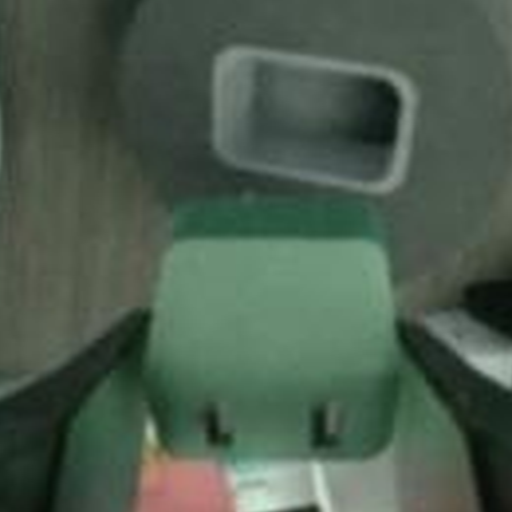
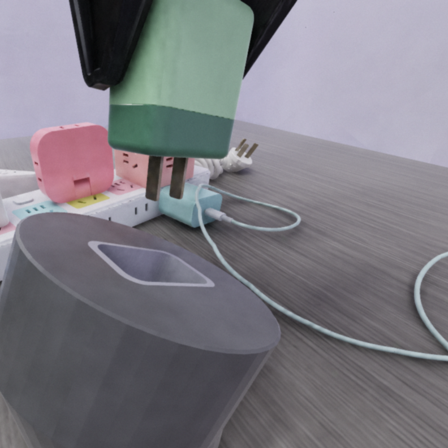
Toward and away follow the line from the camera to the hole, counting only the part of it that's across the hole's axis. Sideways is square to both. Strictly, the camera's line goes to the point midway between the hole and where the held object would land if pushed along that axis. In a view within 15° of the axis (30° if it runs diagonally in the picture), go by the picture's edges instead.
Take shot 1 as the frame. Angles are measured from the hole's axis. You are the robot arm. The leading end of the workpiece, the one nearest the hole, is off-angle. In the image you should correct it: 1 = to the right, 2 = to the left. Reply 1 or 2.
1
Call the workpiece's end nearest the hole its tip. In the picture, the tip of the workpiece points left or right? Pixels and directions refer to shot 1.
left
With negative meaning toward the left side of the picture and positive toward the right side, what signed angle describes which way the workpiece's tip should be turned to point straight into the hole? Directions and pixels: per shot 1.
+17°
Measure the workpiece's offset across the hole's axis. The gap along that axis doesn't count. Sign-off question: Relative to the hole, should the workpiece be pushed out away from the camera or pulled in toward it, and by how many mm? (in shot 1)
In toward the camera, 8.6 mm
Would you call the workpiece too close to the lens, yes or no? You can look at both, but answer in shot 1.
No
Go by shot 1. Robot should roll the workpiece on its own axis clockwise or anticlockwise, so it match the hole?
clockwise
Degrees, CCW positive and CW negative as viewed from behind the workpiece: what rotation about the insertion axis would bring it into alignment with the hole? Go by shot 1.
-3°
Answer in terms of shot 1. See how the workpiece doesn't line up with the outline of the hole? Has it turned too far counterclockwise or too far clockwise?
counterclockwise
